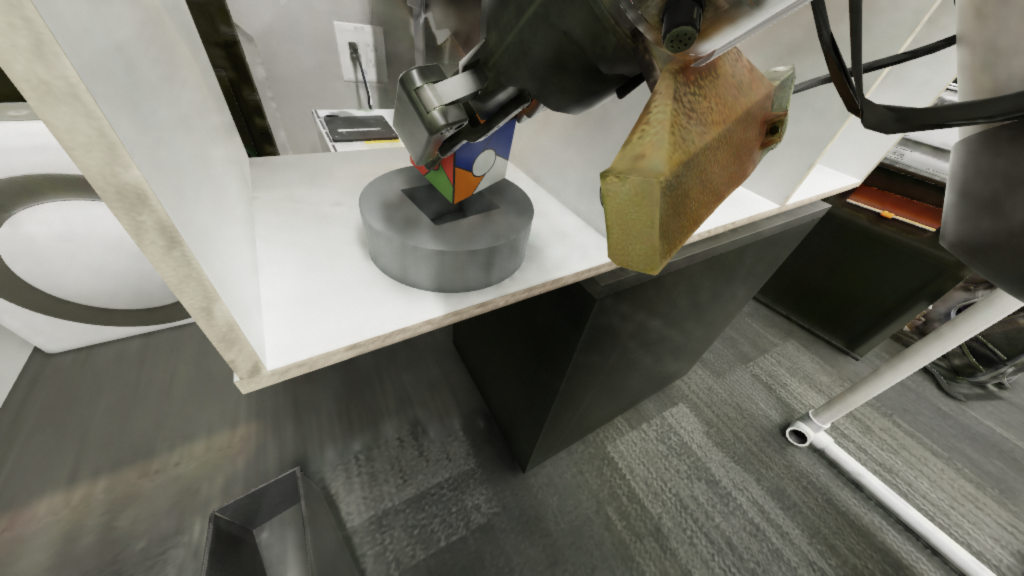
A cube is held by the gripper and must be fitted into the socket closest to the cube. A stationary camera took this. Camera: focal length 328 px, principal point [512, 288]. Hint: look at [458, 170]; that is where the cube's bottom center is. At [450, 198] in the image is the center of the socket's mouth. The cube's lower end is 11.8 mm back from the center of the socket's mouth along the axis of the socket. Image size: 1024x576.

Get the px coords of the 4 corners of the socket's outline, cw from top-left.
[399, 189], [462, 177], [501, 207], [436, 225]
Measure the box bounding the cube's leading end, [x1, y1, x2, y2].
[409, 139, 505, 205]
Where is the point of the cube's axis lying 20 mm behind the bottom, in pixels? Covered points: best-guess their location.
[459, 150]
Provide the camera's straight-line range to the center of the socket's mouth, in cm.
28.0 cm
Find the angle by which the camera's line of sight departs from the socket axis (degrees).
61.6 degrees
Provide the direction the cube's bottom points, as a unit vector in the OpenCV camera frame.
[-0.17, 0.49, 0.86]
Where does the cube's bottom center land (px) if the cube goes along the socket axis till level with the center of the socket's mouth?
[458, 183]
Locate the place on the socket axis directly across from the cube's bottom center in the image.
[450, 185]
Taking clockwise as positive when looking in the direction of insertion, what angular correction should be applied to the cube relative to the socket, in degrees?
7.5°
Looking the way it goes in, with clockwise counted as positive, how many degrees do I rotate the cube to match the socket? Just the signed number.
+7.5
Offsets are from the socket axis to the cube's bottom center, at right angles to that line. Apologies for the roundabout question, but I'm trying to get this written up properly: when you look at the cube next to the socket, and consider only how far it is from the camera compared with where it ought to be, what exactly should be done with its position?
Move it closer to the camera
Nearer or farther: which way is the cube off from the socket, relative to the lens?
Farther
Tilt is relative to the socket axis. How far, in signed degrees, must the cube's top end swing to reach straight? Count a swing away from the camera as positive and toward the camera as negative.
+17.5°
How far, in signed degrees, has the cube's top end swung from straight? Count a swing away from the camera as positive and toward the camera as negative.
-17.5°
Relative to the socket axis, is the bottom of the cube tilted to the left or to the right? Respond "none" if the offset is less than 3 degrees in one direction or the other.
none
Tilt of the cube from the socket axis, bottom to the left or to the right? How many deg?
Left, 0.6 degrees
